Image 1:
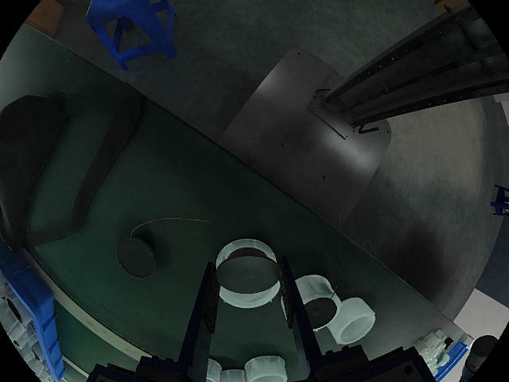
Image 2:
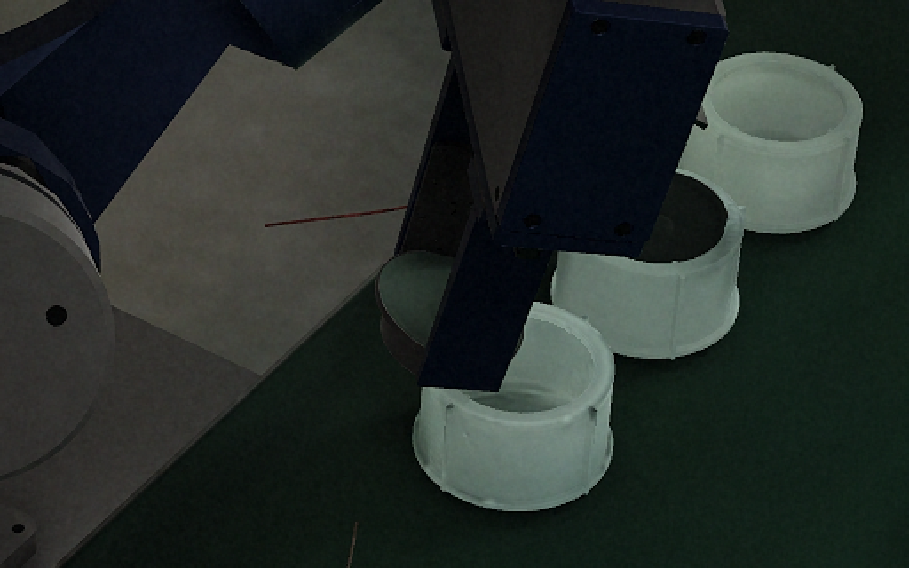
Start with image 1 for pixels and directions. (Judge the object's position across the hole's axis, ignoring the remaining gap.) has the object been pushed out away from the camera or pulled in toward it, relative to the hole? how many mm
pulled in toward the camera, 30.3 mm
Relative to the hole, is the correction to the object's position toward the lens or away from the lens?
Away from the lens
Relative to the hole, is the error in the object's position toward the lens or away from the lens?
Toward the lens
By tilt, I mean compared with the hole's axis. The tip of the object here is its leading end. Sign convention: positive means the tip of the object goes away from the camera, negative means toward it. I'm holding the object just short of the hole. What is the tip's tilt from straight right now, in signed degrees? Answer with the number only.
-21.0
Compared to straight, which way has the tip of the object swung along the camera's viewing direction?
Toward the camera
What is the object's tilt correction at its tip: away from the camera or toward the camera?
The tip needs 21.0° away from the camera.
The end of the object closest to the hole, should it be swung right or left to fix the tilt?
It should be swung left.
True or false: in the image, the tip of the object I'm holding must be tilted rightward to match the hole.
False
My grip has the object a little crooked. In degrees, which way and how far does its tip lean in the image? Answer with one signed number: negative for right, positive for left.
-3.0°
